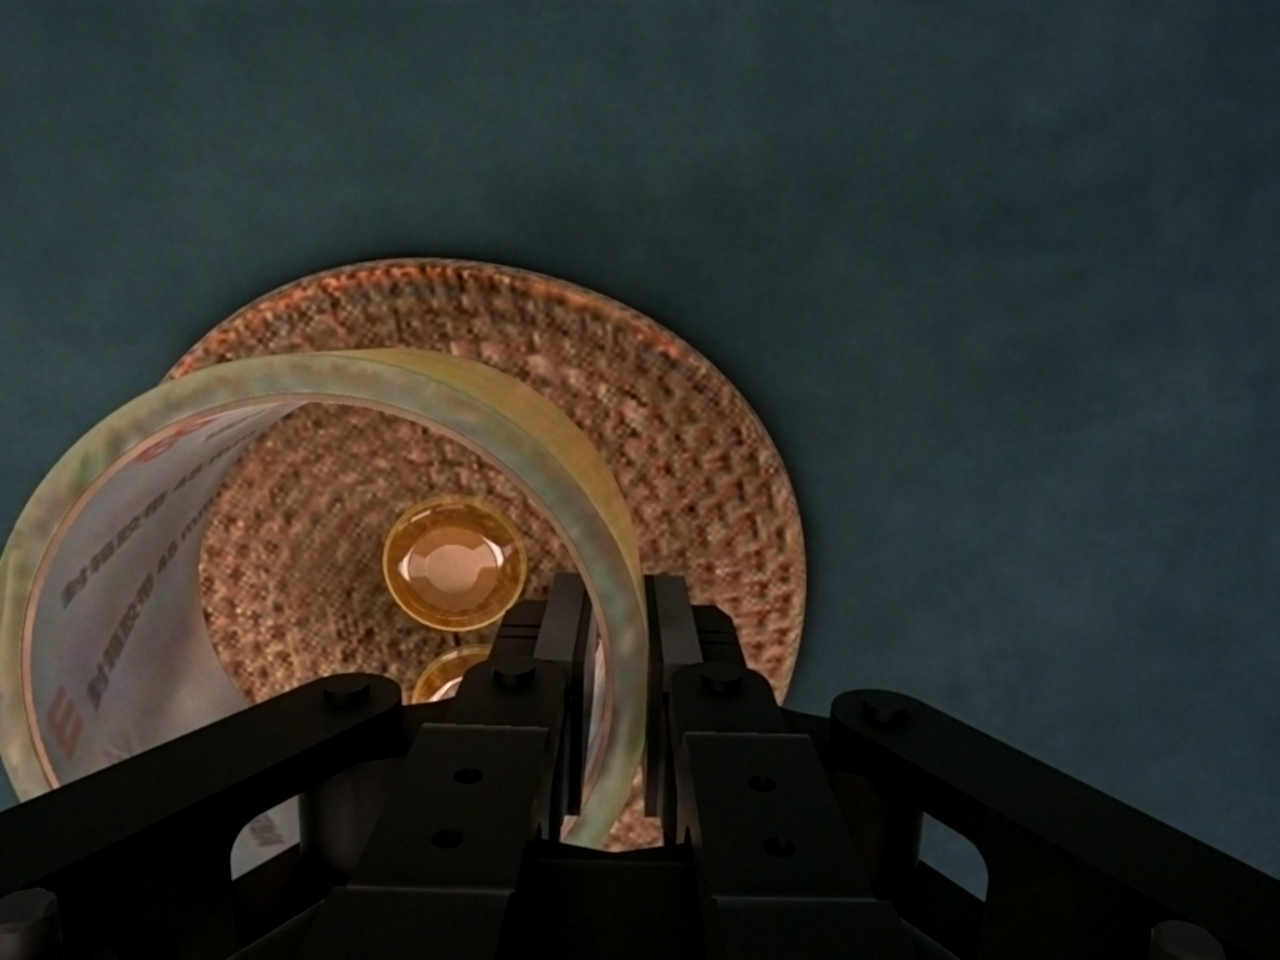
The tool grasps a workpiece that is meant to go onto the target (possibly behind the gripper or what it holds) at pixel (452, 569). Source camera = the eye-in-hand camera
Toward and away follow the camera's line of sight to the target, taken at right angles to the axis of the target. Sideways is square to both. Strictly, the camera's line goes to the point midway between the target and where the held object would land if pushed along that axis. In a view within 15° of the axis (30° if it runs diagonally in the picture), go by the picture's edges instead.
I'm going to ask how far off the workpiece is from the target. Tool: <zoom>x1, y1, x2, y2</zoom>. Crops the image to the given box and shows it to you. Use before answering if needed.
<zoom>70, 210, 780, 920</zoom>
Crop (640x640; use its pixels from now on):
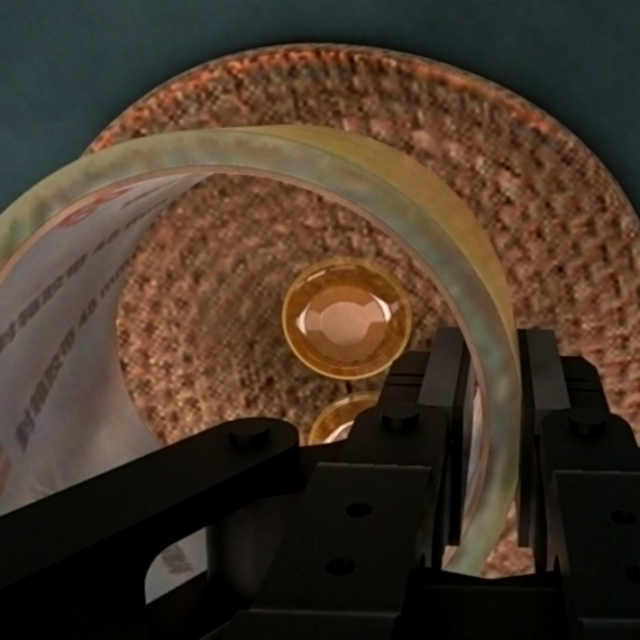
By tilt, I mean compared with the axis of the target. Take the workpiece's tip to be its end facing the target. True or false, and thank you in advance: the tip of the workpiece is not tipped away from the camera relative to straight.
False
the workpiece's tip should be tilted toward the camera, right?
yes
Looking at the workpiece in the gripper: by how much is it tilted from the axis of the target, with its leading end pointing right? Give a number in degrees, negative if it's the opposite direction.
4
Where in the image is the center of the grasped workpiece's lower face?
(302, 338)
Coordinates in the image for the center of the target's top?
(345, 324)
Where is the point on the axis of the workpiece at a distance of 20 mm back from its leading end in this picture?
(278, 366)
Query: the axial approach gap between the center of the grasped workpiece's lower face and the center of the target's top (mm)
19.0
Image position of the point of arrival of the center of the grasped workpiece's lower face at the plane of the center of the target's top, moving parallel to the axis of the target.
(318, 309)
